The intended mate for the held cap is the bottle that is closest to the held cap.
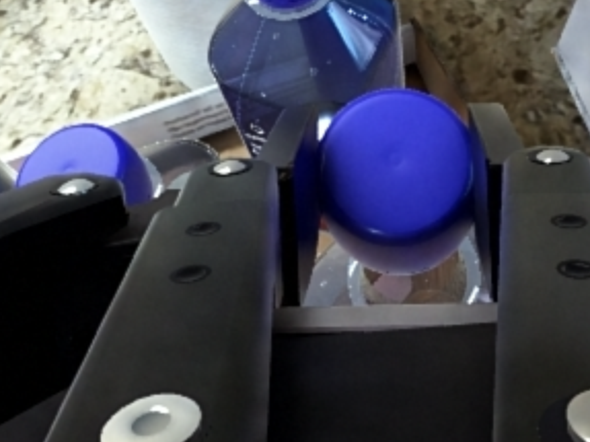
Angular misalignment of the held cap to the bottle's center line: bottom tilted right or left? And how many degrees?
1.3° left

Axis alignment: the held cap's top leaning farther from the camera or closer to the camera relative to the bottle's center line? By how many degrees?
3.8° closer
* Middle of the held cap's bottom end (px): x=399, y=199
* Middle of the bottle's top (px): x=408, y=249
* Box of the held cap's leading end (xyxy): [326, 130, 473, 276]
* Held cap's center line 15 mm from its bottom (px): x=396, y=172
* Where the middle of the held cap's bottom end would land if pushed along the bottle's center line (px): x=408, y=249
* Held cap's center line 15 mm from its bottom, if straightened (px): x=394, y=167
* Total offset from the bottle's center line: 0 mm
